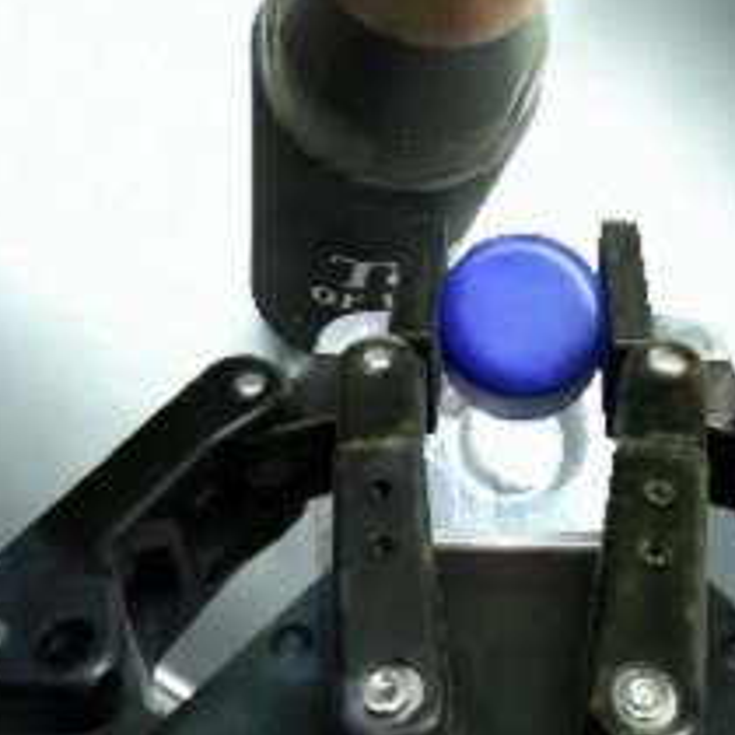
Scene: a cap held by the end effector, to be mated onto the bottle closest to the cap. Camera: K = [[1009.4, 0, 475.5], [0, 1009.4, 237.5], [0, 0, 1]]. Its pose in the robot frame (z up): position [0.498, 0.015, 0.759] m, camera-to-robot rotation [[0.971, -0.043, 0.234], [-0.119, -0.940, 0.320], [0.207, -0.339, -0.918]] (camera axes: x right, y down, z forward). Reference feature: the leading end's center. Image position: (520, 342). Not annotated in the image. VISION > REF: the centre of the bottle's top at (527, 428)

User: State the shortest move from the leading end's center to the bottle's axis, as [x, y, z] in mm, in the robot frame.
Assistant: [0.8, -15.6, 0.0]
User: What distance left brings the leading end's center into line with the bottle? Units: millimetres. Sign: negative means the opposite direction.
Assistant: -3
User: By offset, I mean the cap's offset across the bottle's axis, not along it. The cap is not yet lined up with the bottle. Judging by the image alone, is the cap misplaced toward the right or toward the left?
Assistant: Toward the left
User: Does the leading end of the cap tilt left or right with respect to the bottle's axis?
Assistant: Right
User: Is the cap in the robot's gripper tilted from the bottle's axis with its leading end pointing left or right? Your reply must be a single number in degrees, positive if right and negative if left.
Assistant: 14
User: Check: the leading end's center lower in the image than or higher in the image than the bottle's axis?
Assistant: Higher
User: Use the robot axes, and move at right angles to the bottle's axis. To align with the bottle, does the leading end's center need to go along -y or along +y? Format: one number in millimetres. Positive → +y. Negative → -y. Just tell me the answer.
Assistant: -16
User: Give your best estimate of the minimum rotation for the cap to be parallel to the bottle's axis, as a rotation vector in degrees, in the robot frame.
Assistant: [3, 14, 0]
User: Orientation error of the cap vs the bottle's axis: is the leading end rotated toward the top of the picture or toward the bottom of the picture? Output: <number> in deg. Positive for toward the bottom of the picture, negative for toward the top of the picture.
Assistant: 1
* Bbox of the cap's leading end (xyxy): [439, 265, 602, 423]
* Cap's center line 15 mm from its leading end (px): (520, 319)
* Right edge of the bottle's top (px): (591, 430)
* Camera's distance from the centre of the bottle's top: 19.8 cm
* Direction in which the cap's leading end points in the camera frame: [0.04, 0.36, 0.93]
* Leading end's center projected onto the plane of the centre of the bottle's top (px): (513, 349)
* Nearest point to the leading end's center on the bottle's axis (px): (535, 423)
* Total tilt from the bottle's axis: 14 degrees
